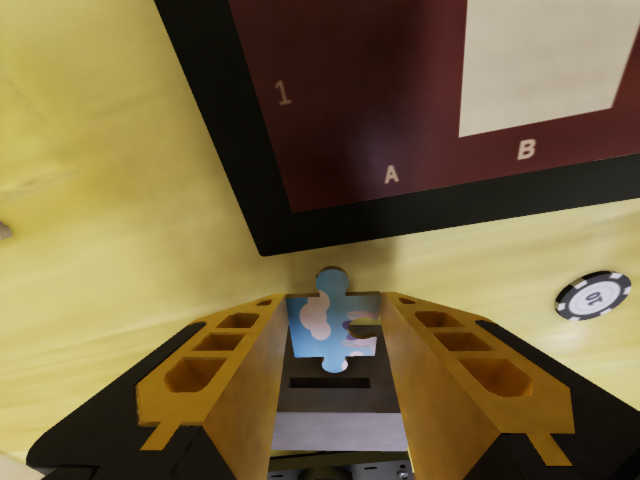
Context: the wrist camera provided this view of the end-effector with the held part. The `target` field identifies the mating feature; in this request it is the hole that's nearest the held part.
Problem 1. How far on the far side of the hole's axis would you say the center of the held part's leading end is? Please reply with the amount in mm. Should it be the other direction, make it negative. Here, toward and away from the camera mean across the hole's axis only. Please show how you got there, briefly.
Leading end at [334, 370], hole at [329, 382]
Gap along the axis ≈ 5.0 mm
Pushed straight in, it lands at [334, 375]
Its miss has a component of 7.4 px farther from the camera
Scale that way ≈ 1.85 px/mm
Offset = 7.4 / 1.85 = 4.0 mm
=> 4.0

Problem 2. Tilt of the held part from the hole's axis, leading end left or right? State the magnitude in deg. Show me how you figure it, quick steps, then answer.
Leading end at [334, 370]
50 mm back along its center line: [332, 304]
If it were straight, that would be at [336, 303]
The difference has a component of 4.0 px left
At about 2.22 px/mm, that's 4.0 / 2.22 = 1.8 mm
Its rear end leans asin(1.8 / 50) = 2° that way, so its leading end points right
=> Right, 2°

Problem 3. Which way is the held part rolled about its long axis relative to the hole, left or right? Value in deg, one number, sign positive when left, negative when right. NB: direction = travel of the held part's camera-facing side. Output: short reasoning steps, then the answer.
Across its leading end, its midline runs from [327, 370] to [342, 370]
Matched to the hole, that would run from [327, 370] to [342, 370]
So it's rolled about 0°
=> 0

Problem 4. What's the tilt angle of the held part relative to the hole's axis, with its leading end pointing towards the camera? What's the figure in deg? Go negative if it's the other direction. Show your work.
If it were straight, the held part would be seen about 31° from end-on
It's seen about 31° from end-on
Its rear end leans 31 - 31 = 0°
=> 0

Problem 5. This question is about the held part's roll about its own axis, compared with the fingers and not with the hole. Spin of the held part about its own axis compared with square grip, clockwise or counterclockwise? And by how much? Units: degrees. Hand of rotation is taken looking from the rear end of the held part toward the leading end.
Counterclockwise, 1°

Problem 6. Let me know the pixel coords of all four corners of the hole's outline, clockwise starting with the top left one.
[289, 377], [369, 377], [371, 388], [288, 388]

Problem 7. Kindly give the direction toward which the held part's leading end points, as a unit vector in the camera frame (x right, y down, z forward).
[0.05, 0.88, 0.46]

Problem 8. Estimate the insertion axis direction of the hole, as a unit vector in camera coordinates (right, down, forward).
[0.01, 0.89, 0.46]
